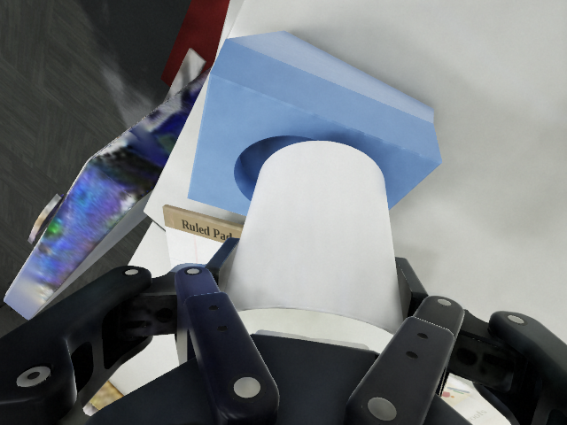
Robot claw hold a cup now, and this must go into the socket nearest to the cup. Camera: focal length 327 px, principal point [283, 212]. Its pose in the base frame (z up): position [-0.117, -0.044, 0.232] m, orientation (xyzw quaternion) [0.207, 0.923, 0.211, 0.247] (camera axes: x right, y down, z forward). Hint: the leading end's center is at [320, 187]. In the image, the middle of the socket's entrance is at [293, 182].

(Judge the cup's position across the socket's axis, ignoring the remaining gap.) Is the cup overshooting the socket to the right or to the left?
right
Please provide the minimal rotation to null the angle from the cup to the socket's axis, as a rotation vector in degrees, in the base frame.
[0, 0, 0]
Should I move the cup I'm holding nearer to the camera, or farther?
I should move it farther.
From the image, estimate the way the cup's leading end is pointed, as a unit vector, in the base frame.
[-0.01, -0.43, -0.90]
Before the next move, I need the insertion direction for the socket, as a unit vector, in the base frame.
[0.00, -0.43, -0.90]
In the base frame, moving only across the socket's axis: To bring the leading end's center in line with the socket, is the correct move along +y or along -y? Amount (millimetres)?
0.9 mm -y
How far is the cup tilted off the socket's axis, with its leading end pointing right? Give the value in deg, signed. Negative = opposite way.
1
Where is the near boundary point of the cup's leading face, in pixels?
[327, 139]
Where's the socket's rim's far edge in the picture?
[291, 217]
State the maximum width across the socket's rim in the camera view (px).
121
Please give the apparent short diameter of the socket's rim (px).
81
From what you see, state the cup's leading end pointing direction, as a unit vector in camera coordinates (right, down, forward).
[0.13, -0.80, 0.59]
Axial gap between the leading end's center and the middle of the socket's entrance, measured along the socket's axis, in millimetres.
10.5 mm
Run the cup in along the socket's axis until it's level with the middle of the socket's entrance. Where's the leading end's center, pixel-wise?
[321, 172]
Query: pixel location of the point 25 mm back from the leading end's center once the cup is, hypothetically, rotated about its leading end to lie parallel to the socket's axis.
[317, 226]
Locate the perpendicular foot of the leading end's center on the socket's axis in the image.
[291, 196]
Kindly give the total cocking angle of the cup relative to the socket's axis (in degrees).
1
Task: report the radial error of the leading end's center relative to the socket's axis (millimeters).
18.0
